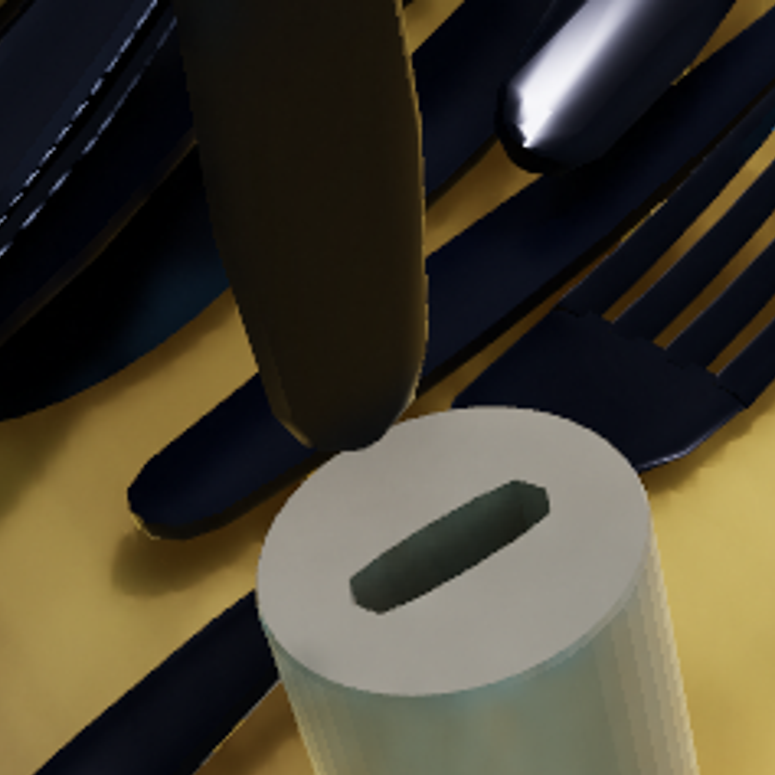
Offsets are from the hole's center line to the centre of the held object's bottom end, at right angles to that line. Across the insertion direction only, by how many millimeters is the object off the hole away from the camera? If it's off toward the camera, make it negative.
-1.6 mm
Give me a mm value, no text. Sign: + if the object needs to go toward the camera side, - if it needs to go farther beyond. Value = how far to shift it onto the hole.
-1.6
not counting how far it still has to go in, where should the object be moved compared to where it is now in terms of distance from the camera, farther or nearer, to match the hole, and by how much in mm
farther, 1.6 mm
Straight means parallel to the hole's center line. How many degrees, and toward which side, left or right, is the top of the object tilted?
3 degrees, right
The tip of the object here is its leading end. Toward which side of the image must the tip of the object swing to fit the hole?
Right
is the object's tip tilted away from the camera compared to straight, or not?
yes
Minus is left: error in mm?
-3.5 mm
